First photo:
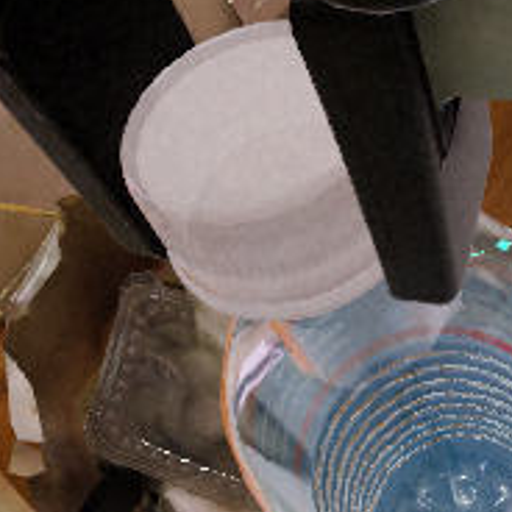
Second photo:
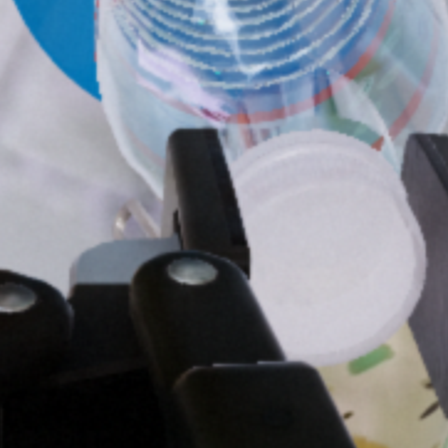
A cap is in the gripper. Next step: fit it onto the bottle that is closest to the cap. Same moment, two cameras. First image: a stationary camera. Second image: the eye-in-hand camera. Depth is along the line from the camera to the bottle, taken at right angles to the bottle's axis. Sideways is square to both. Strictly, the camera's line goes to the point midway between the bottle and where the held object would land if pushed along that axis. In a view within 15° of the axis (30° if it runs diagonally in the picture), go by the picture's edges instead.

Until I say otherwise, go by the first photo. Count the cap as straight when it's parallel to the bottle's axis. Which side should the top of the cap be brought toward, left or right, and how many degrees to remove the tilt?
Left, 2.6°
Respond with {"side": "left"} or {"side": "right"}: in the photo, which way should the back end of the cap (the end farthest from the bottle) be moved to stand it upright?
{"side": "left"}
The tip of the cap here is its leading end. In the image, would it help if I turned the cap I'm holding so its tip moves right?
Yes
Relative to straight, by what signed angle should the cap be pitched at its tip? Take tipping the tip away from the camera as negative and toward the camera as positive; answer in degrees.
-2.9°
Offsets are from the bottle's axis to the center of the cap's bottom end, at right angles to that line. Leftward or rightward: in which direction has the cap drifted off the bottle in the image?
Leftward
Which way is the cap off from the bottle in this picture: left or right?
left
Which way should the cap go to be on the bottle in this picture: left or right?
right
